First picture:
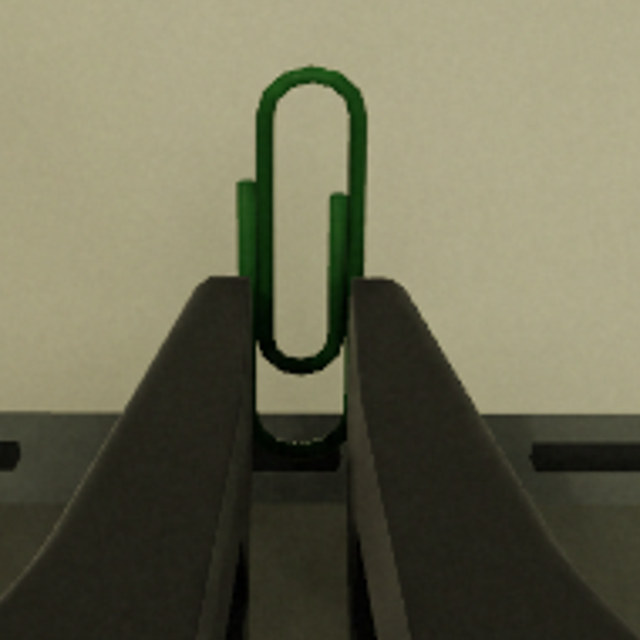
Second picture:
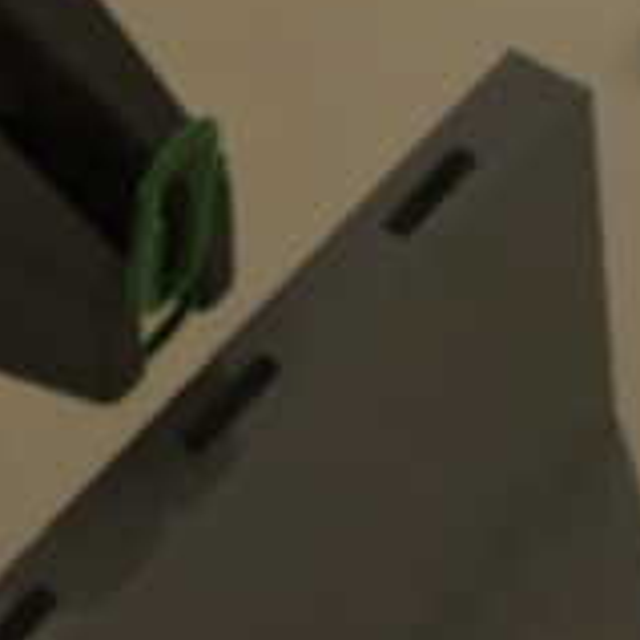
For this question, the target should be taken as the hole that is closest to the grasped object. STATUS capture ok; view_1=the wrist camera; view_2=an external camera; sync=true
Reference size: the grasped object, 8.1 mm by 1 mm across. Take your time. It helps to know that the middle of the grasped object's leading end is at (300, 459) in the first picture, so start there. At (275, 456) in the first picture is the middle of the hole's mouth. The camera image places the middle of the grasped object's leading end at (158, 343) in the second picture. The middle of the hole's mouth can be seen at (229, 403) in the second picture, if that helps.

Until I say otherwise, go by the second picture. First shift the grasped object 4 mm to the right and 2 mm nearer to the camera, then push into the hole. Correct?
No. Swing the grasped object's tail end 10° to the left and 14° further from the camera, pivoting on its leading end. Then make that move, and slide it straight in.
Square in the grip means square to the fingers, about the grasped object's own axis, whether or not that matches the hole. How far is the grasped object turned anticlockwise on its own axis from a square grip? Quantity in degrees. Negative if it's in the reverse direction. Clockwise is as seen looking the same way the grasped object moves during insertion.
1
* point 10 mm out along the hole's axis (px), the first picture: (274, 370)
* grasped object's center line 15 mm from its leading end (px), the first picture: (301, 267)
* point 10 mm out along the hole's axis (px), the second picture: (207, 314)
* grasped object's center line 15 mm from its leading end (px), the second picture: (174, 241)
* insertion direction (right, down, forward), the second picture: [0.17, 0.73, 0.66]
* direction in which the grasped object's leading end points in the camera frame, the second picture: [-0.05, 0.58, 0.81]
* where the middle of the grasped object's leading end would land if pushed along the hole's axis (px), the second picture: (171, 392)
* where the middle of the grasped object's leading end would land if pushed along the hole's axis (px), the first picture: (299, 507)
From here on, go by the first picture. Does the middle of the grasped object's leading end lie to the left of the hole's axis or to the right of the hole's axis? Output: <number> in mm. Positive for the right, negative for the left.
2
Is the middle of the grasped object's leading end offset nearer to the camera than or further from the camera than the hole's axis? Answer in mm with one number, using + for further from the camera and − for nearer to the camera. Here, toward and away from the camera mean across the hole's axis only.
-4
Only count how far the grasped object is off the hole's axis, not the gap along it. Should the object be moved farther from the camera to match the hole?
Yes
